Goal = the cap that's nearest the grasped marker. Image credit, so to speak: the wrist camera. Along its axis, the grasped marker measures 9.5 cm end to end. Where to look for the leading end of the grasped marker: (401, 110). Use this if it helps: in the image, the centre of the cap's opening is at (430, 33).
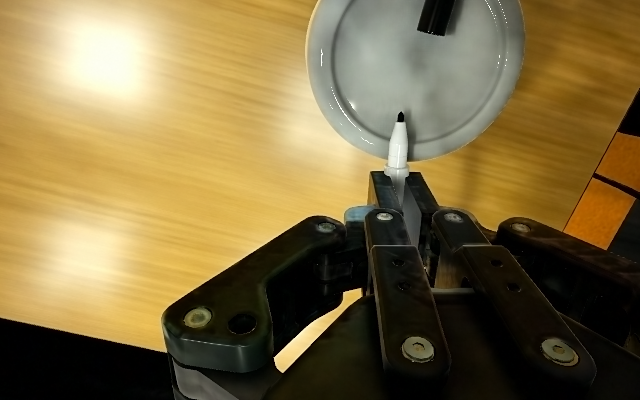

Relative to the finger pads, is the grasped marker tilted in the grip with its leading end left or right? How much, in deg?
0°

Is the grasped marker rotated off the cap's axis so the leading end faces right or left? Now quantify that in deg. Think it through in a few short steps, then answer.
Leading end at (401, 110)
20 mm back along its center line: (397, 162)
If it were straight, that would be at (386, 161)
The difference has a component of 10.3 px right
At about 2.59 px/mm, that's 10.3 / 2.59 = 4.0 mm
Its tail end leans asin(4.0 / 20) = 12° that way, so its leading end points left
=> 12° left
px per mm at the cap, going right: 2.9
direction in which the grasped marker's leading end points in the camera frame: [0.01, -0.93, -0.37]
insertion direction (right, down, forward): [0.21, -0.90, -0.37]
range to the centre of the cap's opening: 16.2 cm
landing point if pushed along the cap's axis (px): (423, 32)
